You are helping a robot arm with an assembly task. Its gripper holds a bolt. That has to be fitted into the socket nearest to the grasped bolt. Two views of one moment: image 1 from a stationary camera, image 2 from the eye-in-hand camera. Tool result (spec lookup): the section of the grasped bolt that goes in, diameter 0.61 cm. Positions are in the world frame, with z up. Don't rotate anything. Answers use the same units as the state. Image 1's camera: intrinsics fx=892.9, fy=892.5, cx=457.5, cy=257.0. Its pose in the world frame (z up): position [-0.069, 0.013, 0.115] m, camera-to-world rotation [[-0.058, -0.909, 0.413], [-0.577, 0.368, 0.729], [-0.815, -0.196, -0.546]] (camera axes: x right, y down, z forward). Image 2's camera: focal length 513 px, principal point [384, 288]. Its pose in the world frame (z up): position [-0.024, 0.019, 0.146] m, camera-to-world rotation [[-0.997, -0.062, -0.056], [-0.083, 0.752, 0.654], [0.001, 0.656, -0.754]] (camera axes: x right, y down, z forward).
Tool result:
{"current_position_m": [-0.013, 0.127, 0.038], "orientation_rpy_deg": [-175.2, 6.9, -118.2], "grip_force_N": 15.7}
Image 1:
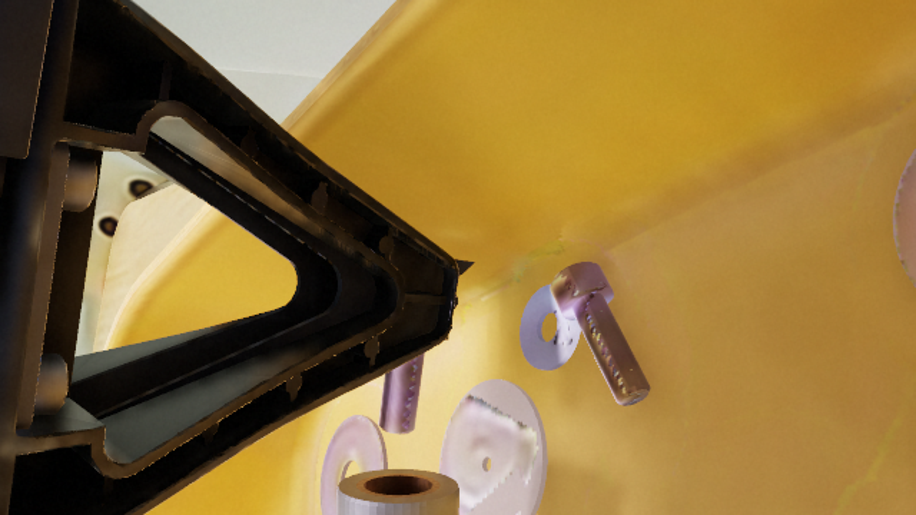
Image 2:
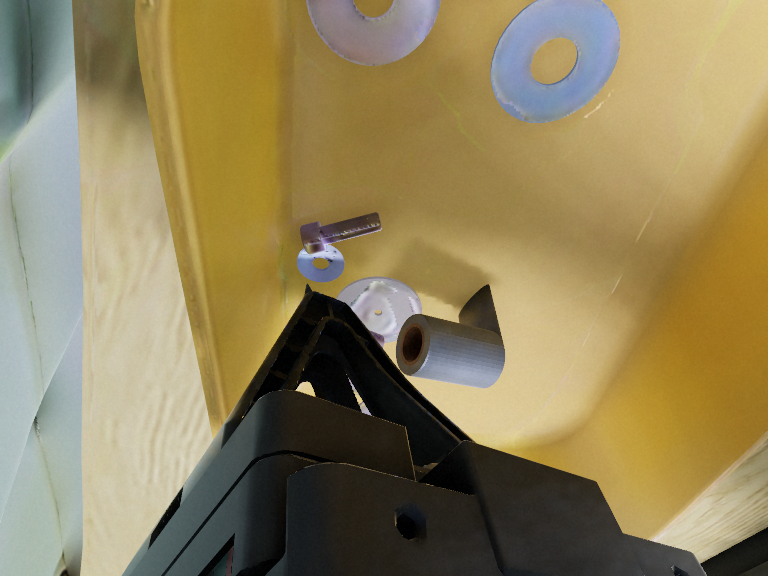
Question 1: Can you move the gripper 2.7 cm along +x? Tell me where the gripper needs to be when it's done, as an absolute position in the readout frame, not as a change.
[0.014, 0.127, 0.038]

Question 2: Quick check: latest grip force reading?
15.7 N
